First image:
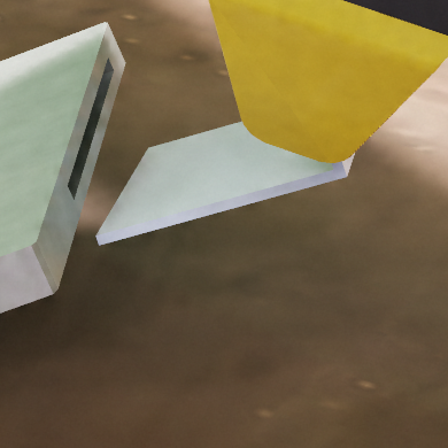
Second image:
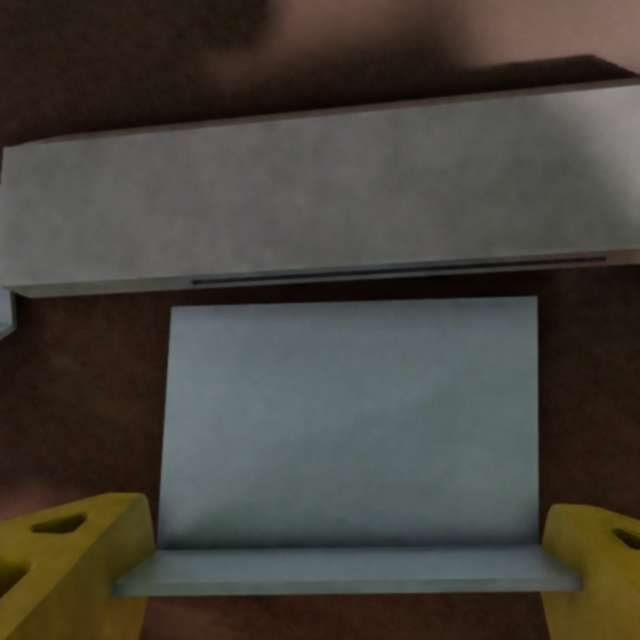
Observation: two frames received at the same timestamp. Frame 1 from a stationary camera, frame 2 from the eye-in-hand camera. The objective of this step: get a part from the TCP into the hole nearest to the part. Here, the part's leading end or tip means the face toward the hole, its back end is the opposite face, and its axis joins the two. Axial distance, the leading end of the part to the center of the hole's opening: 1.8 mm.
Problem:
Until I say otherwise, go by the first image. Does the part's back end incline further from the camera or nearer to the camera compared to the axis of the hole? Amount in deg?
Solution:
Further, 1.1°
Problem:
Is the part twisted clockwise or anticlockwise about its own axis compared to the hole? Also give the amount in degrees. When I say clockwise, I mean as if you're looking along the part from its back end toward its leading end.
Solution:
Clockwise, 7.7°
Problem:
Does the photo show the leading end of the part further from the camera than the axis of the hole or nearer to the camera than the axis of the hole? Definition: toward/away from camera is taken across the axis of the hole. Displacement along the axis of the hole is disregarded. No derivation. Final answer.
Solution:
Nearer
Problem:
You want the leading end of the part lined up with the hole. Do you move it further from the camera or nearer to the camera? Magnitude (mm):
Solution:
Further, 3 mm
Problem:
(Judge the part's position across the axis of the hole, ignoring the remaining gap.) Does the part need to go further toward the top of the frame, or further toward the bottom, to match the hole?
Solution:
Further toward the top
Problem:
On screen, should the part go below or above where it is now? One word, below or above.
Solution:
above
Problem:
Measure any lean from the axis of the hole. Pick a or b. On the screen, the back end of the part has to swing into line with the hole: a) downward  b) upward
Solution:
b
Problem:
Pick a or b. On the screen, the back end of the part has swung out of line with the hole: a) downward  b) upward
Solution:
a
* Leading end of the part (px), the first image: (124, 194)
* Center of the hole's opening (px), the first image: (91, 125)
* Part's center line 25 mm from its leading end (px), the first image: (280, 148)
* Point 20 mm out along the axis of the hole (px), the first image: (212, 80)
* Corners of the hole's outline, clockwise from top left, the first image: (108, 57), (113, 70), (74, 200), (67, 185)
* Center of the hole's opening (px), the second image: (388, 271)
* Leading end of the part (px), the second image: (352, 302)
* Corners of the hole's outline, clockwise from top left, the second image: (186, 280), (610, 256), (606, 261), (192, 284)
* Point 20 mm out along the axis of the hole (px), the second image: (392, 418)
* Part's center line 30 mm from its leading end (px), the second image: (358, 502)
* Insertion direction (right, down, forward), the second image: [-0.01, -0.98, 0.19]
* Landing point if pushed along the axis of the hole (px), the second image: (352, 290)
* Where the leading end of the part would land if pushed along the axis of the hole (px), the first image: (113, 198)
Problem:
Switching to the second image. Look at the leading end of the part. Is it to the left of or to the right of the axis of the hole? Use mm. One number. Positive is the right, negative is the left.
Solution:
-5
